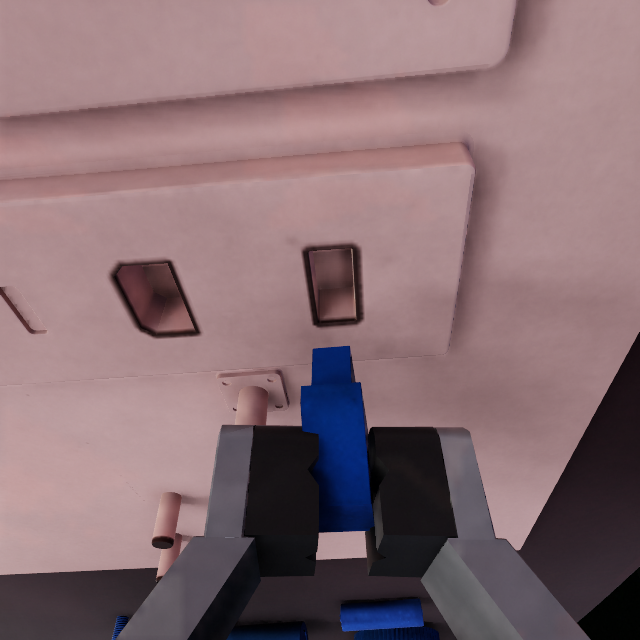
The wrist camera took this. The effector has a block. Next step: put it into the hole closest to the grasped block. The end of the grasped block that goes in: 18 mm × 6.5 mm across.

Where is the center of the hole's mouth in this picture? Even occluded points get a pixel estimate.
[333, 288]
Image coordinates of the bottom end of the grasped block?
[337, 378]
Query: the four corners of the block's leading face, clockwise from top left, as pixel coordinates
[312, 348], [349, 344], [359, 404], [326, 407]
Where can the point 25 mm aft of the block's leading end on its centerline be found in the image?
[342, 515]
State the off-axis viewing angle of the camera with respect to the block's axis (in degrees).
52.9°
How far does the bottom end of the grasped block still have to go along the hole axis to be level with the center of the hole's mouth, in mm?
20.4 mm
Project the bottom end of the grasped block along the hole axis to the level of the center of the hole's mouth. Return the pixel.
[333, 299]
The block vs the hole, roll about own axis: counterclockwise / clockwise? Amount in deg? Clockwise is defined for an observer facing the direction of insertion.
counterclockwise, 2.9°
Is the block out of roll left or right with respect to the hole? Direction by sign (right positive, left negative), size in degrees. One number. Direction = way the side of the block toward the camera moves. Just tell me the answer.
-2.9
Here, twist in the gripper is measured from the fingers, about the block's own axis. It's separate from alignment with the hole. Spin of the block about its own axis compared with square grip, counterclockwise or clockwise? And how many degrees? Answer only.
counterclockwise, 10.8°
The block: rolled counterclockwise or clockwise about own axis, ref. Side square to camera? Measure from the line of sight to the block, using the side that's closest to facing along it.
counterclockwise
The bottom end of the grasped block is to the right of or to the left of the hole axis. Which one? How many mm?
left, 0.2 mm
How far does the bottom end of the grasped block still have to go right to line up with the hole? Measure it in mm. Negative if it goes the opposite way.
+0.2
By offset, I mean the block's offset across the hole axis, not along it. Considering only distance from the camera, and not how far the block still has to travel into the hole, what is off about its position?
It is too far from the camera
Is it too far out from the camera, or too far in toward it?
Too far out from the camera, 3.0 mm.
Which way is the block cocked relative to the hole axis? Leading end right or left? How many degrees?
right, 0.6°
